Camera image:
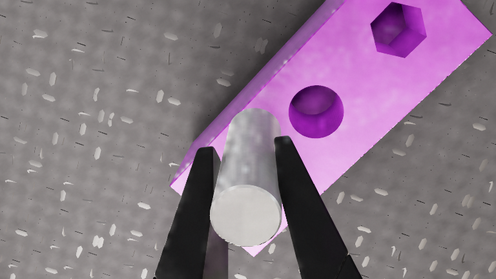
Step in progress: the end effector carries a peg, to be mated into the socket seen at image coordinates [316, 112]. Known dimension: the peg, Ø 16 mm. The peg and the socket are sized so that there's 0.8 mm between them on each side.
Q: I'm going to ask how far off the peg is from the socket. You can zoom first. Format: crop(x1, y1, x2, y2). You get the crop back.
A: crop(90, 0, 360, 270)
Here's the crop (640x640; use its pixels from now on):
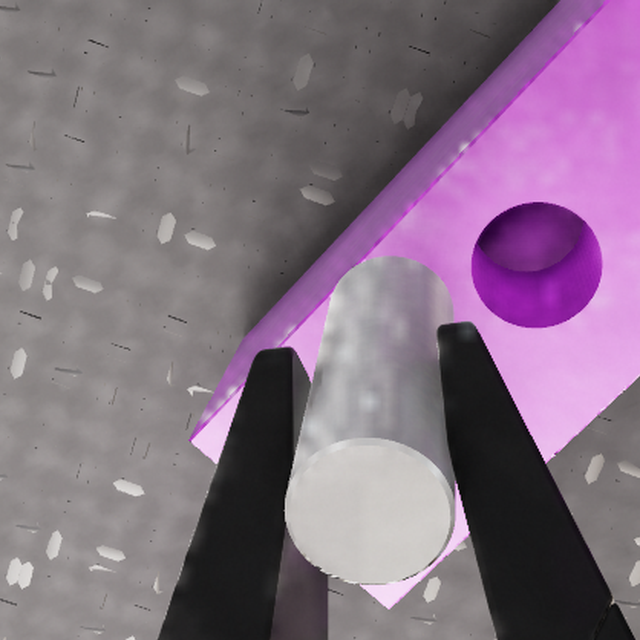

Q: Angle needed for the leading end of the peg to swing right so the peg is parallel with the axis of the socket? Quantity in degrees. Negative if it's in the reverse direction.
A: 1

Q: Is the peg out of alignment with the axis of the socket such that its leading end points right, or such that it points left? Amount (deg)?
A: left, 1°

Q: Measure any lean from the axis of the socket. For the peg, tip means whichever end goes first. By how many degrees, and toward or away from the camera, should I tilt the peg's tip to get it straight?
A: 6 degrees, away from the camera.

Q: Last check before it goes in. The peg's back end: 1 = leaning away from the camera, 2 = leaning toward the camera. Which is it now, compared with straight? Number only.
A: 1

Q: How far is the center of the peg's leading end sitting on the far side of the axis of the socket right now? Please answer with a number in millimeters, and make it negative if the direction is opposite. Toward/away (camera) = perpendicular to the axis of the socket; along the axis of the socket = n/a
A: 3.5

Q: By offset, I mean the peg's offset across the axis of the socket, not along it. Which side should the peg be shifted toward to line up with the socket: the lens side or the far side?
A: the lens side

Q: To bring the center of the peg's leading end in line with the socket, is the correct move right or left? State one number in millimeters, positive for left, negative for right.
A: -19.0

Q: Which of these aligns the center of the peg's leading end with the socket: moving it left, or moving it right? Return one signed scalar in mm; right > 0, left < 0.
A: 19.0
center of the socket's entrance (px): [536, 266]
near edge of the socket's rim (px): [538, 202]
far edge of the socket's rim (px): [534, 328]
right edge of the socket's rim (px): [602, 266]
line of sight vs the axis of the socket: 15°
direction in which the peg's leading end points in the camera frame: [0.05, -0.40, 0.92]
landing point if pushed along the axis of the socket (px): [396, 290]
